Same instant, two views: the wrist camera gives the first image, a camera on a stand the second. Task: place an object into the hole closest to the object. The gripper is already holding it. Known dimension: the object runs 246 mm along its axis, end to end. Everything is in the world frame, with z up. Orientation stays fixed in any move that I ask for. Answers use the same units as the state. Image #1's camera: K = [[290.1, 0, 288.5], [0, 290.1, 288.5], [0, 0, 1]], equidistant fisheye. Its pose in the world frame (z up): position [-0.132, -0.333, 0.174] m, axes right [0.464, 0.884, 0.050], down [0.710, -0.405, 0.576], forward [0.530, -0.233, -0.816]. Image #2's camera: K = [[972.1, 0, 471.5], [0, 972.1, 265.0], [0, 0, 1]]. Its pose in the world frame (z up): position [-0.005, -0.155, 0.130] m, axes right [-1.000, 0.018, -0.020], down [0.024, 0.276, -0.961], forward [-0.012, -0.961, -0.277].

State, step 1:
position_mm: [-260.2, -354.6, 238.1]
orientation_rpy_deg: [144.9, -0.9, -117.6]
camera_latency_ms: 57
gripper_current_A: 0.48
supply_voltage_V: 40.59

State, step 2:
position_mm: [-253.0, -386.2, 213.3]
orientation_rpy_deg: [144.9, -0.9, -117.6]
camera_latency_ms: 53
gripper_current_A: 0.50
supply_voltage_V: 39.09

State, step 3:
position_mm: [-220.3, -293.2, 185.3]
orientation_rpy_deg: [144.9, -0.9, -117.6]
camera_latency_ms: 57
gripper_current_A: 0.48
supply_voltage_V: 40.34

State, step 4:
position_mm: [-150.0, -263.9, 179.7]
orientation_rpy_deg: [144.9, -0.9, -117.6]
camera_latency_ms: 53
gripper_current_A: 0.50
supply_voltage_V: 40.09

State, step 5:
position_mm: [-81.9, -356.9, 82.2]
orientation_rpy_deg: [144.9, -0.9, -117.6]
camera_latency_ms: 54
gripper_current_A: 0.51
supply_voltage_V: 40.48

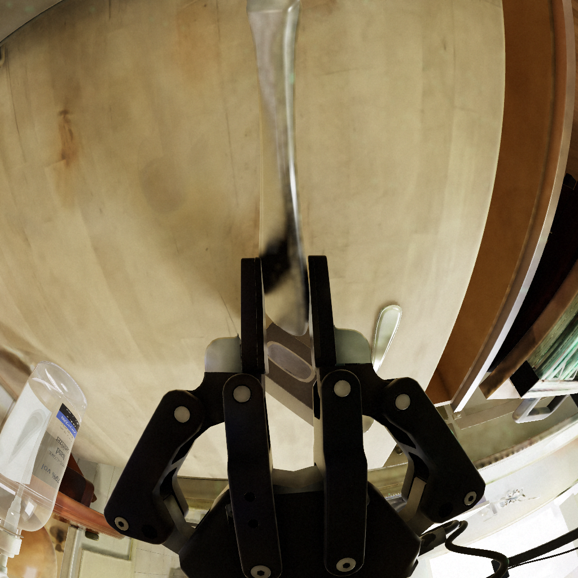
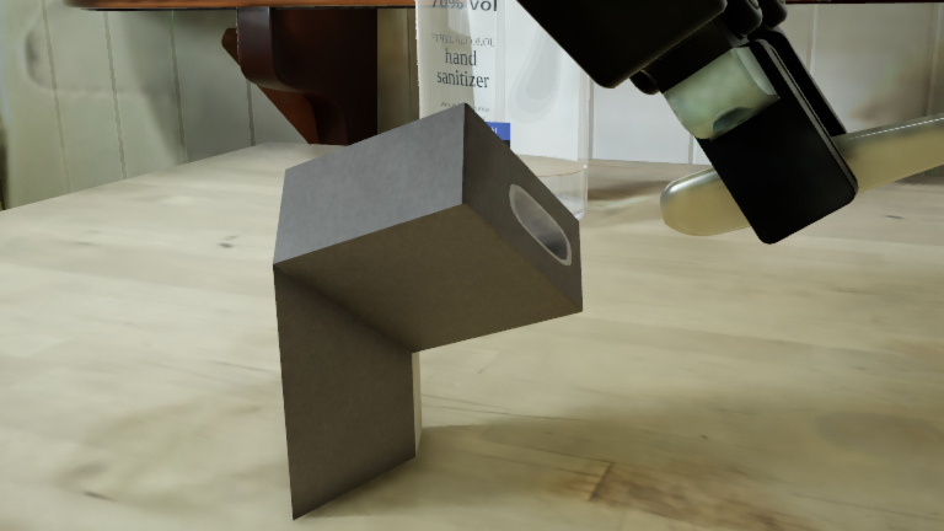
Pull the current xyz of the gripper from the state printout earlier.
[-81.9, -356.9, 82.2]

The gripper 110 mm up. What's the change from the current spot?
[0.0, 0.0, 110.0]

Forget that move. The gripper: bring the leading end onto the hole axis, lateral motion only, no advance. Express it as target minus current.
[1.8, -0.8, 5.4]
